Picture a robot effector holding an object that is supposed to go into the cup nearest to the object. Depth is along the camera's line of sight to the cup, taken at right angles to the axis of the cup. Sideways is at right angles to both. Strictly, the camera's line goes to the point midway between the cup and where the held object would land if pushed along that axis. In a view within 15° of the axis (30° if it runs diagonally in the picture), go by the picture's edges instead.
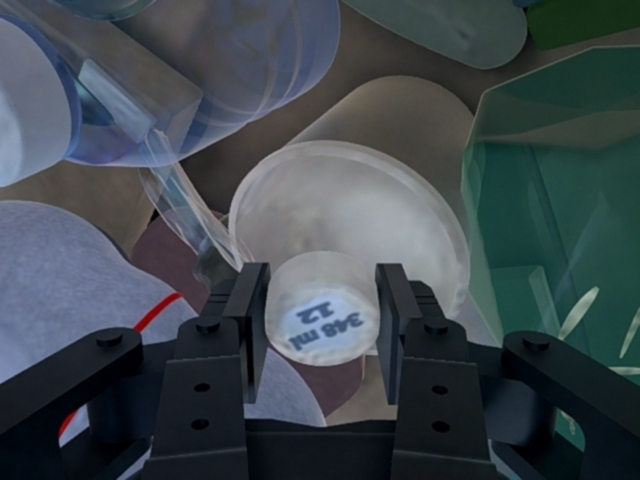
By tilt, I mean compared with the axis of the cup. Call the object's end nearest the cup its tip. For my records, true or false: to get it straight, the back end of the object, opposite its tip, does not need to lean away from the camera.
False
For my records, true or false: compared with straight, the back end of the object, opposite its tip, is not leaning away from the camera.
True
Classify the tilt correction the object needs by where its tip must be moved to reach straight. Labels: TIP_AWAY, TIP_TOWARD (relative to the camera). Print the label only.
TIP_TOWARD
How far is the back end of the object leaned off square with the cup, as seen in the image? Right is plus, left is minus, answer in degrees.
19°
